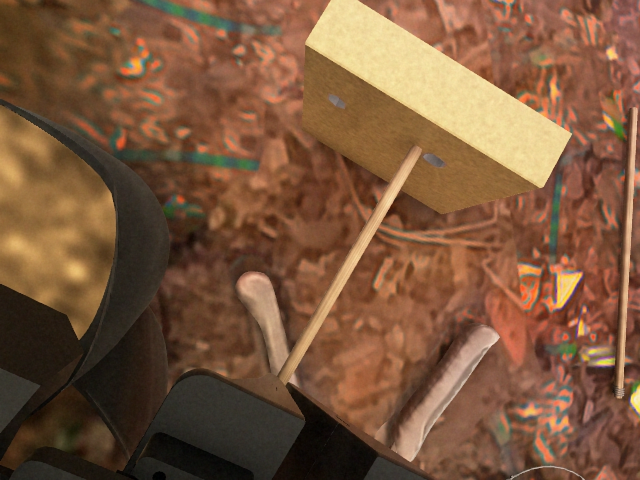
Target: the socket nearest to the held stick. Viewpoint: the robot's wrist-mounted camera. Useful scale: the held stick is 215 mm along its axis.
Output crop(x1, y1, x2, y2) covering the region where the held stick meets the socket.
crop(370, 90, 470, 190)
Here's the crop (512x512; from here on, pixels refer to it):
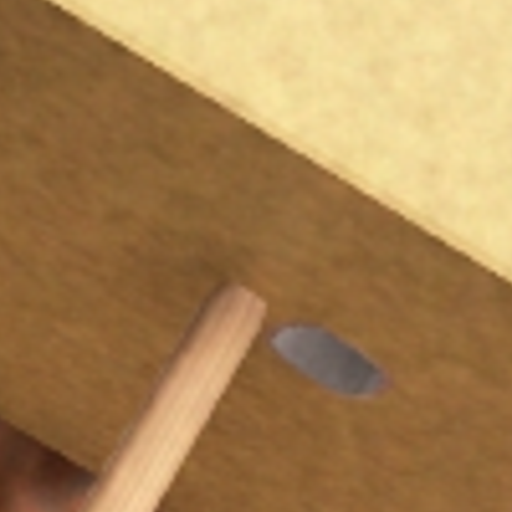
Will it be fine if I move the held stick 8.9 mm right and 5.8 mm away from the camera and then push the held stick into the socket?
Not yet. Swing the held stick's rear end 3.2° toward the camera, pivoting on its leading end. Then make that move, and slide it straight in.
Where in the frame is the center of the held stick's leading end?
x=241, y=296
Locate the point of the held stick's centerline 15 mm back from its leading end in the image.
x=150, y=451
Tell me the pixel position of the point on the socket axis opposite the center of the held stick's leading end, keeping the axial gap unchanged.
x=322, y=370
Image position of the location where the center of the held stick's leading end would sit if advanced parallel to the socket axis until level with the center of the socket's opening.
x=246, y=286
